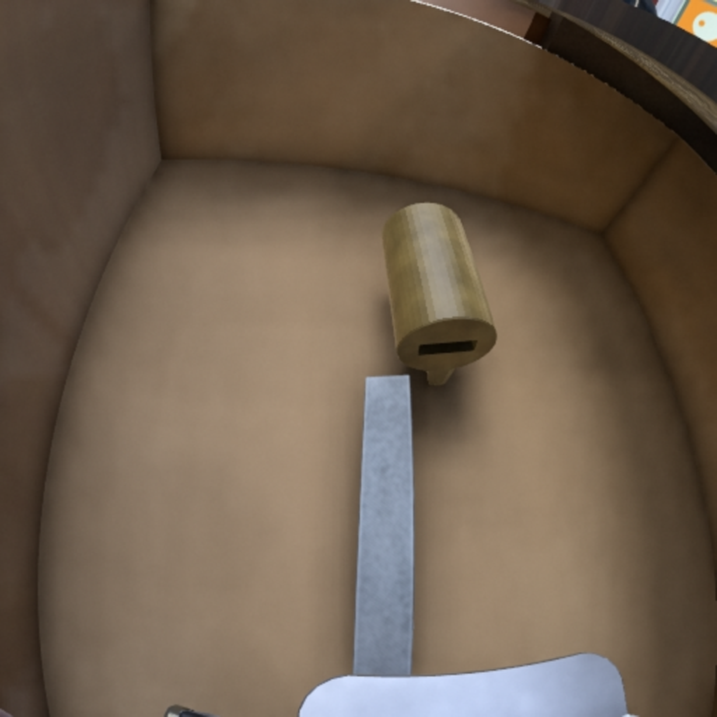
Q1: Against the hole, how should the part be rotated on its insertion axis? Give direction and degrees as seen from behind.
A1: Clockwise 6°
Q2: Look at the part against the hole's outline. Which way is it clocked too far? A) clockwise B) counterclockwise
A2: B
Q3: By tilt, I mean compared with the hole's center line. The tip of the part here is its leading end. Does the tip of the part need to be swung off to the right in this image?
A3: No.
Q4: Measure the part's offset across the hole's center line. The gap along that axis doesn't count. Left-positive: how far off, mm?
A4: 22.4 mm
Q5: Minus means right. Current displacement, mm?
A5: 22.4 mm
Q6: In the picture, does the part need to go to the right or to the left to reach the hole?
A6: It needs to go to the right.
